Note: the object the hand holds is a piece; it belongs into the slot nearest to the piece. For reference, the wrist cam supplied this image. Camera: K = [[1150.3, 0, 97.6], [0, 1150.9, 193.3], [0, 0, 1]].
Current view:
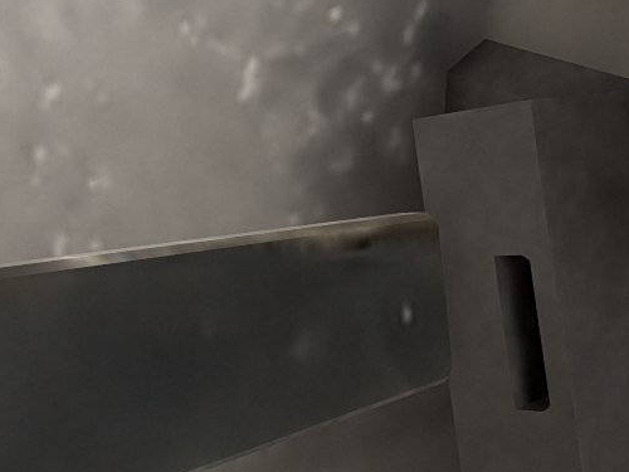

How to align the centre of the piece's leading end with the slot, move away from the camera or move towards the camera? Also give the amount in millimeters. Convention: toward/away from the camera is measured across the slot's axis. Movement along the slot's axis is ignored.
8.6 mm away
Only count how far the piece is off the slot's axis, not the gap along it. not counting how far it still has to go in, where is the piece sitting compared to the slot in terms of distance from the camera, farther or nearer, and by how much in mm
nearer, 8.6 mm
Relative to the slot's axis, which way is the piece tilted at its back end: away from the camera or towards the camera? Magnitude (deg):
0 degrees
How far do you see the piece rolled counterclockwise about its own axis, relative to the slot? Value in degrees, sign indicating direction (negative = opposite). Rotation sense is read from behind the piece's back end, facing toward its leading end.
-2
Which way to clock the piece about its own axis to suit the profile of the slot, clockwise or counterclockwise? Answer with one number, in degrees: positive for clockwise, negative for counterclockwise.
-2
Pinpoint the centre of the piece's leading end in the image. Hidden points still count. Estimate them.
(433, 293)
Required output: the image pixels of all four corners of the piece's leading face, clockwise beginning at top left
(408, 212), (440, 210), (458, 375), (426, 373)
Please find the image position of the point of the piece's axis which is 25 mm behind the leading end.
(318, 322)
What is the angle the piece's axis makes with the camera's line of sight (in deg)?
34
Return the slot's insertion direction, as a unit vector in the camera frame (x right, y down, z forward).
[0.75, -0.10, 0.65]
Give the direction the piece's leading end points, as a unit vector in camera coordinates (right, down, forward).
[0.75, -0.09, 0.65]
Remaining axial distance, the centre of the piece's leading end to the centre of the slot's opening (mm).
31.6 mm
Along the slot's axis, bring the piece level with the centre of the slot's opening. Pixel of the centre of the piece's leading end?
(548, 261)
